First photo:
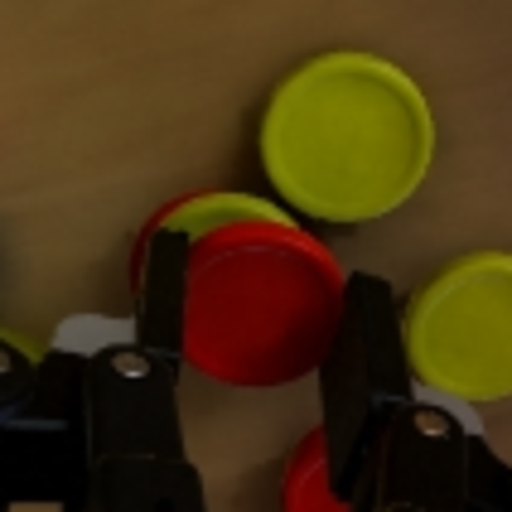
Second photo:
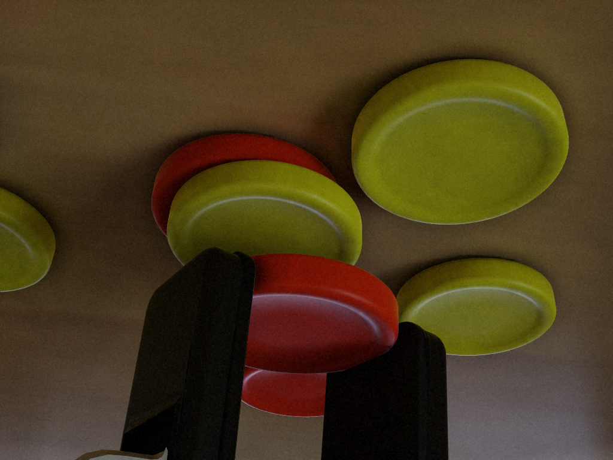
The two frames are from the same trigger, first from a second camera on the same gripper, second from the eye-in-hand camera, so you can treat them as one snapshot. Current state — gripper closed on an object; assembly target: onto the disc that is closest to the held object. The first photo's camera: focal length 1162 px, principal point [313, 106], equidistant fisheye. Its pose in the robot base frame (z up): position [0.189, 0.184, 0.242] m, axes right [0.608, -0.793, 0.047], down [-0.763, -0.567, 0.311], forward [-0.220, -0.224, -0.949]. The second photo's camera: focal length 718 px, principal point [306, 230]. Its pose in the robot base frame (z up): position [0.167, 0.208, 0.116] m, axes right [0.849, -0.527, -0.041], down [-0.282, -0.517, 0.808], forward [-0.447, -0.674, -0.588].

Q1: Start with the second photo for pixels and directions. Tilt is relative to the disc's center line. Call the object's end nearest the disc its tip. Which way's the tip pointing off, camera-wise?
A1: Toward the camera.

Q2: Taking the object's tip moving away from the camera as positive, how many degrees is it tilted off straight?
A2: -4°

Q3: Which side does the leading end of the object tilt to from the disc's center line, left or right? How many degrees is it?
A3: 0°

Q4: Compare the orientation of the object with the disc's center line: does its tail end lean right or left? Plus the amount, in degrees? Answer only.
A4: 0°
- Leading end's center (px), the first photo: [255, 298]
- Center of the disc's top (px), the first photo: [228, 282]
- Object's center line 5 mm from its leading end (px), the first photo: [255, 313]
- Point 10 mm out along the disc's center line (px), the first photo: [226, 308]
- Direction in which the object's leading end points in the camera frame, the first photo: [-0.06, -0.37, 0.93]
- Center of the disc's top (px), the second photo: [264, 248]
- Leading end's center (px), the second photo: [294, 302]
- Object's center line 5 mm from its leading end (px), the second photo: [292, 332]
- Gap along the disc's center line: 10.0 mm
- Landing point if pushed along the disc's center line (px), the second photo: [297, 249]
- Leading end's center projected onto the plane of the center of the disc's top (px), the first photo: [255, 273]

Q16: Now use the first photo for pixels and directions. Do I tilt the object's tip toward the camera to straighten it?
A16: No.

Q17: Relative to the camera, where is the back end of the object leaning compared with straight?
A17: Away from the camera
